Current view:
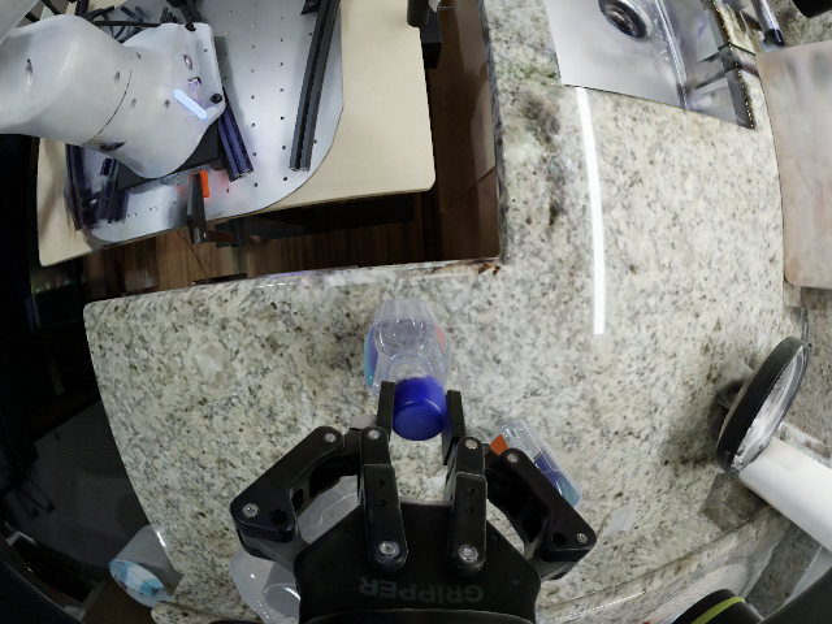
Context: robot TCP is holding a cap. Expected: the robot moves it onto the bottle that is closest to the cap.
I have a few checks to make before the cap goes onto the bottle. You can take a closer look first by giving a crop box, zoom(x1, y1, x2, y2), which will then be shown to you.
zoom(330, 330, 460, 460)
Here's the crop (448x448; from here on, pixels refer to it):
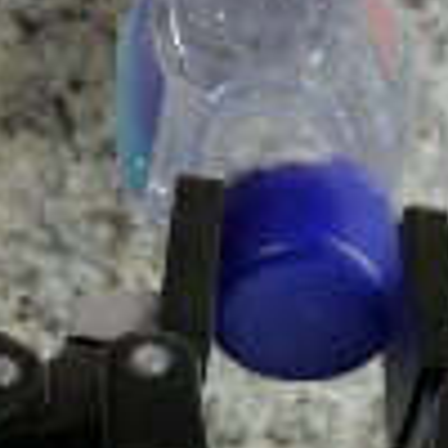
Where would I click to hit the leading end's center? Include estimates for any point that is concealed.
(301, 225)
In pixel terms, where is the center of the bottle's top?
(271, 195)
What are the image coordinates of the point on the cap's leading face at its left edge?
(207, 230)
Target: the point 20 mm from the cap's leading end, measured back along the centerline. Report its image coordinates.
(301, 306)
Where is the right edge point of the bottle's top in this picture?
(345, 186)
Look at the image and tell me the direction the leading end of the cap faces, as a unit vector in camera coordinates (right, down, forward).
[0.00, -0.42, 0.91]
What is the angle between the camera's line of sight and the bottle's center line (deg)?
21 deg
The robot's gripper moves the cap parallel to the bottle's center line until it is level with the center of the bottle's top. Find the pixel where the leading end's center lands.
(297, 197)
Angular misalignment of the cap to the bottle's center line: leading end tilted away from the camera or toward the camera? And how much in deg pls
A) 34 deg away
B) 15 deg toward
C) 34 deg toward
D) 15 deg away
B
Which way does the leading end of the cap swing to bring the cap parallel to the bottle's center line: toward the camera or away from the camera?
Away
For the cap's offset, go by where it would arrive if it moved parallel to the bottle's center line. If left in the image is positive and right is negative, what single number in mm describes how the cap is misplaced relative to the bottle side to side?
-4.4 mm
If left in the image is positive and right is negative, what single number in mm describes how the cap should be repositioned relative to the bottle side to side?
+4.4 mm
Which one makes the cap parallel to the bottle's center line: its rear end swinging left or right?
Right
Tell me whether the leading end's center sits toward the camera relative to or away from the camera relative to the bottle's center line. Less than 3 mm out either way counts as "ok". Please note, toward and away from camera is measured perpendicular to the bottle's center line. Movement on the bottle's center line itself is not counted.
ok
